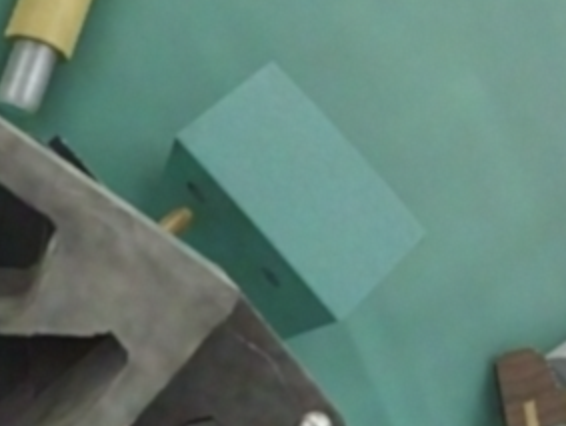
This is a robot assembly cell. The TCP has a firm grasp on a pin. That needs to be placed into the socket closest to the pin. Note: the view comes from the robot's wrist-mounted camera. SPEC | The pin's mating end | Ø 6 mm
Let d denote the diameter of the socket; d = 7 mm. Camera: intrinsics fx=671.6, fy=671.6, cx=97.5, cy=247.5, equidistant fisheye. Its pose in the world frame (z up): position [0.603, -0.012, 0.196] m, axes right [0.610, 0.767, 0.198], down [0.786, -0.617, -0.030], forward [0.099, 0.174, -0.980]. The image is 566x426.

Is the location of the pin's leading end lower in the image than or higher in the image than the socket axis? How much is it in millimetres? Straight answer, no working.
Lower, 2.9 mm

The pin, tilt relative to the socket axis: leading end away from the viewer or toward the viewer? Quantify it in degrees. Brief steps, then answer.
Leading end at (189, 211)
10 mm back along its center line: (160, 236)
If it were straight, that would be at (161, 235)
The difference has a component of 2.4 px away from the viewer
At about 0.97 px/mm, that's 2.4 / 0.97 = 2.5 mm
Its tail end leans asin(2.5 / 10) = 14° that way, so its leading end points toward the viewer
So: Toward, 14°

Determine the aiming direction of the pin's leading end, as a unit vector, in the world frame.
[-0.06, 0.97, 0.24]

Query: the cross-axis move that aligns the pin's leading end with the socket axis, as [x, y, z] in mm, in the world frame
[-2.9, 0.0, -0.3]

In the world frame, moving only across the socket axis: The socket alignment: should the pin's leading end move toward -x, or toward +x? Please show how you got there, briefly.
Move toward the bottom of the picture ≈ -2.9 mm, along [0.99, 0.00, 0.14]
Move away from the viewer ≈ -0.1 mm, along [0.14, 0.00, -0.99]
x: -2.9 × 0.99 + -0.1 × 0.14 = -2.9 mm
So: -x

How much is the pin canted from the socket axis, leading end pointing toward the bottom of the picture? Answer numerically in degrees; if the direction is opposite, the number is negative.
-1

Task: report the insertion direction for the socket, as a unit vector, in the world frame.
[0.00, 1.00, 0.00]

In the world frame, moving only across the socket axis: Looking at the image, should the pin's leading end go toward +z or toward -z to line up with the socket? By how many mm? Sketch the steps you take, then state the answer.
Move toward the bottom of the picture ≈ -2.9 mm, along [0.99, 0.00, 0.14]
Move away from the viewer ≈ -0.1 mm, along [0.14, 0.00, -0.99]
z: -2.9 × 0.14 + -0.1 × -0.99 = -0.3 mm
So: -z, 0.3 mm

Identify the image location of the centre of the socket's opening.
(195, 192)

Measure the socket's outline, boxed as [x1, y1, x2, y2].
[187, 181, 204, 202]

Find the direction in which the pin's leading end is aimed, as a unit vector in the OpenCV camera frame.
[0.76, -0.65, -0.07]

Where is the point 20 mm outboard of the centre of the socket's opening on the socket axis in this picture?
(139, 238)

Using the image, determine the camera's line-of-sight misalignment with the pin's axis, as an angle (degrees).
86°

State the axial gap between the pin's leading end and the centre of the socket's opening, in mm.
4.9 mm

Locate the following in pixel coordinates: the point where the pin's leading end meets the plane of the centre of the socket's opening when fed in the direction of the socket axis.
(202, 200)
